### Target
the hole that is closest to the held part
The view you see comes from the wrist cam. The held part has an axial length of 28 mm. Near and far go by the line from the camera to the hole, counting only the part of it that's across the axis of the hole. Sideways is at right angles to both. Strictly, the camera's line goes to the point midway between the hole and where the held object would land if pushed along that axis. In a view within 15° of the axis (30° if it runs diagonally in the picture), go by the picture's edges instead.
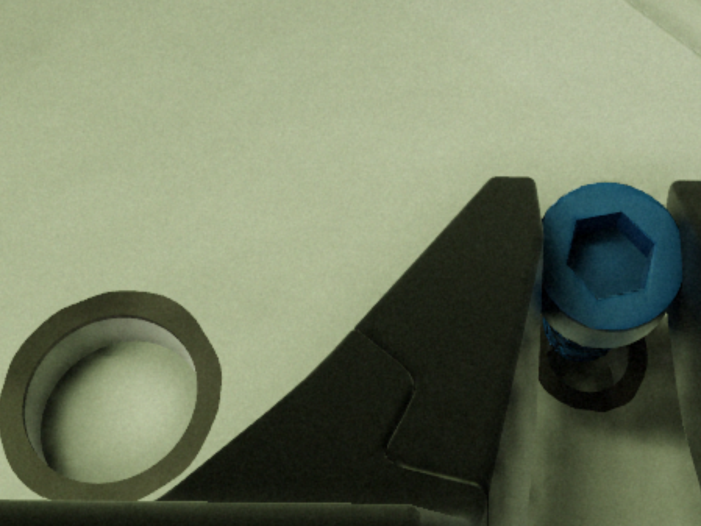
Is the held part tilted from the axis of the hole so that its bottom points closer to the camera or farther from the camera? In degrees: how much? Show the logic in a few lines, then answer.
If it were straight, the held part would be seen about 23° from end-on
It's seen about 13° from end-on
Its top leans 23 - 13 = 10° closer to the camera, so its bottom points farther from the camera
=> farther, 10°

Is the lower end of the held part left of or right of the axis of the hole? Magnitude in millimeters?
left, 1.8 mm

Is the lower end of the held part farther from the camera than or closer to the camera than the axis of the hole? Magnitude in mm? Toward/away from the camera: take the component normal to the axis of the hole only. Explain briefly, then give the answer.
Bottom at (581, 321), hole at (587, 350)
Gap along the axis ≈ 2.0 mm
Pushed straight in, it lands at (578, 328)
Its miss has a component of 16.4 px farther from the camera
Scale that way ≈ 8.86 px/mm
Offset = 16.4 / 8.86 = 1.9 mm
=> farther, 1.9 mm

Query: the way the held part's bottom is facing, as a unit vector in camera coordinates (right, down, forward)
[0.00, 0.41, 0.91]

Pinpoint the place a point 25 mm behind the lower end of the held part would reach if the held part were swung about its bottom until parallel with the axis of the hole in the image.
(622, 218)
